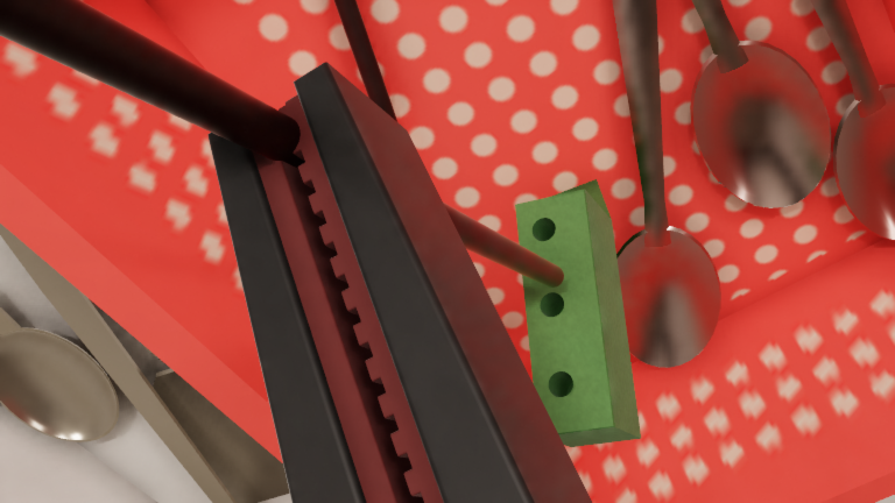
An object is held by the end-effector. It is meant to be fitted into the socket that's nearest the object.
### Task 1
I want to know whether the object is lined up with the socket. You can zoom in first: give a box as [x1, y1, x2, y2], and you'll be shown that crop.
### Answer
[500, 210, 640, 350]
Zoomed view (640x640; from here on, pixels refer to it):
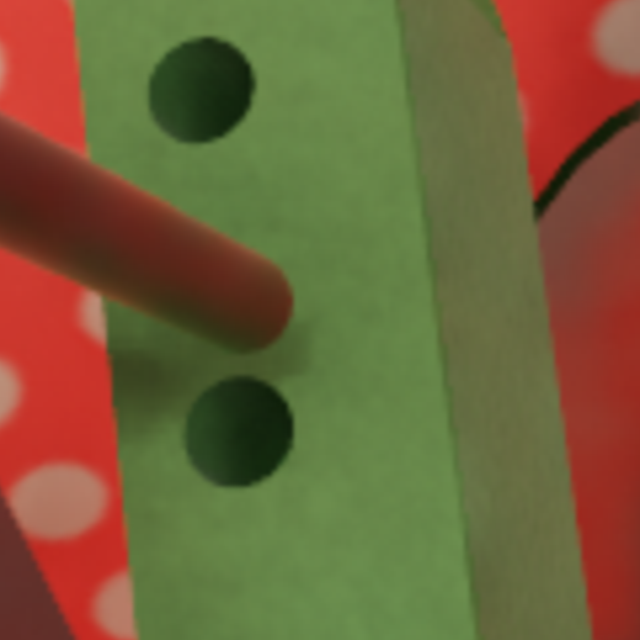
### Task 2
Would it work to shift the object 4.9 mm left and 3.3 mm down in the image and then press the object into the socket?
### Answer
Not yet. Tilt the object's rear end 3 degrees left and 8 degrees up in the image, pivoting on its leading end. Then make that move, and guide it straight in.
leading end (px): (243, 303)
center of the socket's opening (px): (238, 432)
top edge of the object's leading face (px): (240, 253)
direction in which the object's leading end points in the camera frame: [0.35, 0.15, 0.93]
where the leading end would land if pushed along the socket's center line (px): (321, 365)
